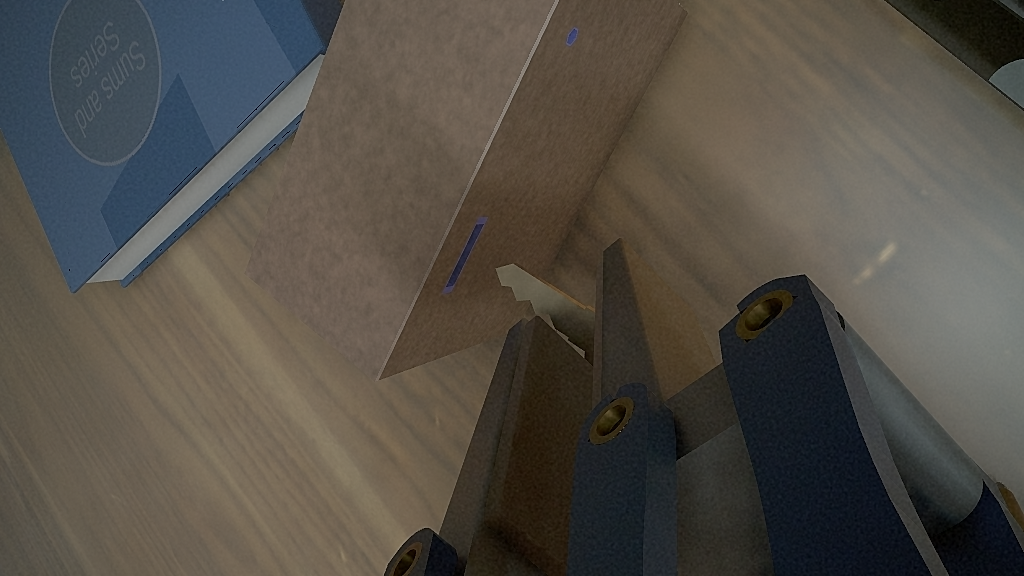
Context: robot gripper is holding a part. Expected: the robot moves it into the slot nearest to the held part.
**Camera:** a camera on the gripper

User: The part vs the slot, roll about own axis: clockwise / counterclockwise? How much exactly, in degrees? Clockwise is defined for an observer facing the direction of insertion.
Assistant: clockwise, 1°
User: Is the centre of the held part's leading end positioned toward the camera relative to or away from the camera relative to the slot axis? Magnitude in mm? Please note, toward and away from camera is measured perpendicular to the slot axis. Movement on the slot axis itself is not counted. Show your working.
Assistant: Leading end at (497, 267), slot at (464, 255)
Gap along the axis ≈ 9.5 mm
Pushed straight in, it lands at (464, 244)
Its miss has a component of 7.0 px toward the camera
Scale that way ≈ 1.89 px/mm
Offset = 7.0 / 1.89 = 3.7 mm
=> toward, 3.7 mm
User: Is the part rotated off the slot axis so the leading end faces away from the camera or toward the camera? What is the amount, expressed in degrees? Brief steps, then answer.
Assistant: Leading end at (497, 267)
20 mm back along its center line: (574, 319)
If it were straight, that would be at (573, 319)
The difference has a component of 1.5 px away from the camera
At about 1.16 px/mm, that's 1.5 / 1.16 = 1.3 mm
Its tail end leans asin(1.3 / 20) = 4° that way, so its leading end points toward the camera
=> toward, 4°
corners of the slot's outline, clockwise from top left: (476, 224), (483, 224), (453, 285), (445, 287)
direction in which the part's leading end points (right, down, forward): [-0.80, -0.54, 0.27]
